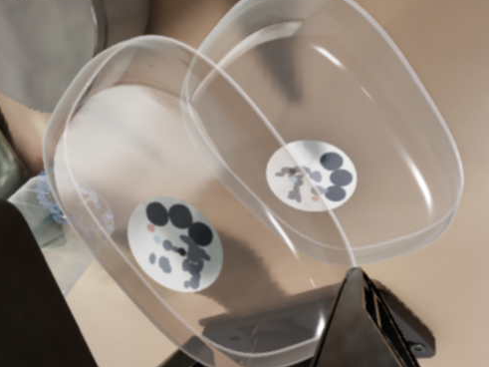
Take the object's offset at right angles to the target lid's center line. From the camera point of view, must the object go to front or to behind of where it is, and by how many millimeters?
To front, 14.1 mm

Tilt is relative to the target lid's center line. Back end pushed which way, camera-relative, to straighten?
Away from the camera.

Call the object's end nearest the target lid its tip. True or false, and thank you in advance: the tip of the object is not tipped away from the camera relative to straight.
False

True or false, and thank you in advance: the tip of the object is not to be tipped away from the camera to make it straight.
True

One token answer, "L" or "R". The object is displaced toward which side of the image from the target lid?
L

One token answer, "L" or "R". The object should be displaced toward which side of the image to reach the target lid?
R

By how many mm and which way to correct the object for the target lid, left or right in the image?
35.5 mm right
